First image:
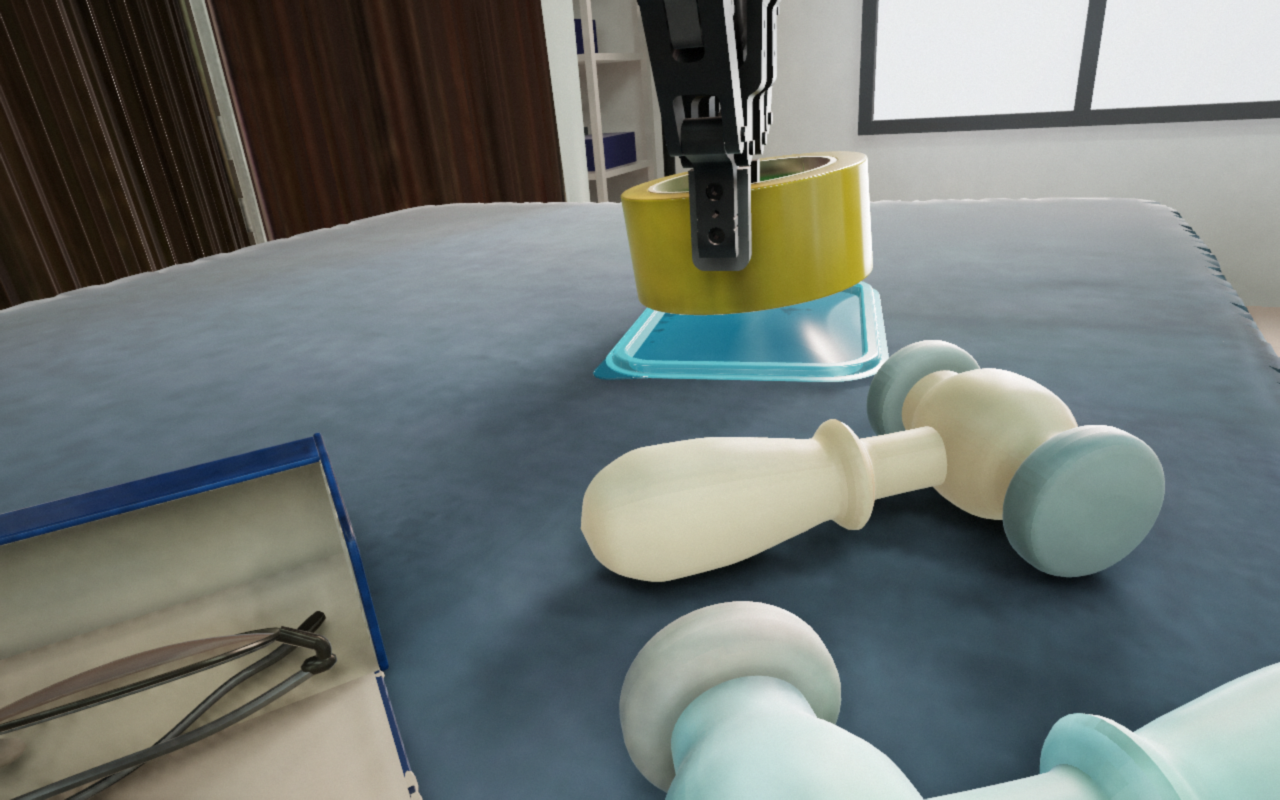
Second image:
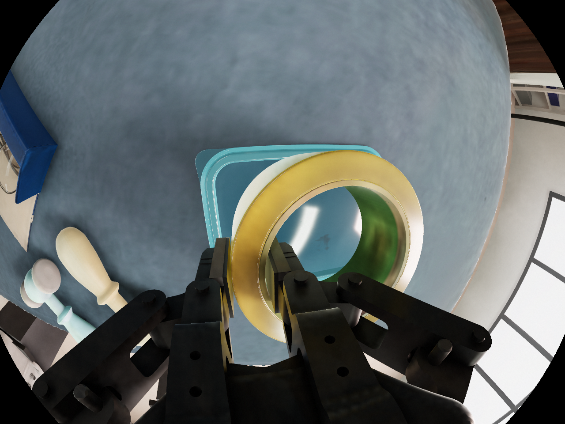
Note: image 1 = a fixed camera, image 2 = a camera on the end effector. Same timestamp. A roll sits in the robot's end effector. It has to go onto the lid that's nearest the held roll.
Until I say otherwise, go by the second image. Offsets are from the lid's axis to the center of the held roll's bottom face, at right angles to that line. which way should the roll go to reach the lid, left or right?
right
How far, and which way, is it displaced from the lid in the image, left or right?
1 mm left
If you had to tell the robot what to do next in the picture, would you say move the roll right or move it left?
I'd say move it right.
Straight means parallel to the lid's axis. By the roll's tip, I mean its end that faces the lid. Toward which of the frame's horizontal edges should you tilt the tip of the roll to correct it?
Toward the top edge
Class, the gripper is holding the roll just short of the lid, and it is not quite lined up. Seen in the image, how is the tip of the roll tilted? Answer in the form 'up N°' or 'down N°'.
down 5°
